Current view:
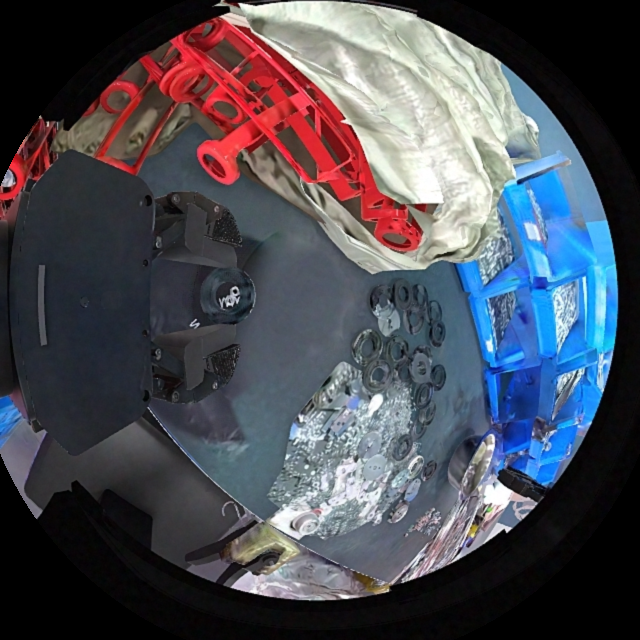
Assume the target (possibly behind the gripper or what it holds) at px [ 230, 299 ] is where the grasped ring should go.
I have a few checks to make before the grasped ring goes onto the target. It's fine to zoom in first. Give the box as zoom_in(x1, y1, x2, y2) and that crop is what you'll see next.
zoom_in(170, 240, 270, 340)
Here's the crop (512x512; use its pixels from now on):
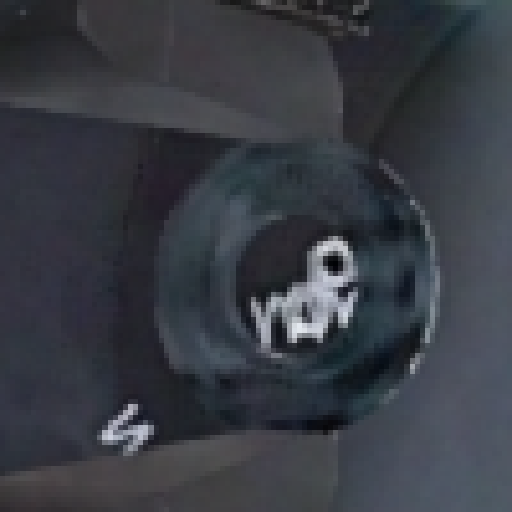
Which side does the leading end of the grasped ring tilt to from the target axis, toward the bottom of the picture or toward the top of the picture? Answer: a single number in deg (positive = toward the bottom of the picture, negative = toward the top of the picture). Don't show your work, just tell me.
-6
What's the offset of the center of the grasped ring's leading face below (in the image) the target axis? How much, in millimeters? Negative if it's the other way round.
-0.5
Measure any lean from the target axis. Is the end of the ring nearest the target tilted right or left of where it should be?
right
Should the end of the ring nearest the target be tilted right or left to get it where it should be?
left
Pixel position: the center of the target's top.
(308, 306)
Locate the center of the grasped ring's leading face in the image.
(298, 285)
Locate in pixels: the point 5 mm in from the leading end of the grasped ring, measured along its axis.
(288, 285)
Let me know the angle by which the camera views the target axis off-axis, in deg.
10
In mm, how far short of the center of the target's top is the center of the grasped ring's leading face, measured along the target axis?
Hard to tell from nearly end-on: about 15 to 38 mm. A look from the side would settle it.
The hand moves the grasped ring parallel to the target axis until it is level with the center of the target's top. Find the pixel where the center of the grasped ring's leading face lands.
(280, 302)
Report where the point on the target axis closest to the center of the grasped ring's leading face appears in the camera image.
(330, 290)
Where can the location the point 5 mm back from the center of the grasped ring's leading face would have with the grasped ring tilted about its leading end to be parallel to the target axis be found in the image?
(302, 281)
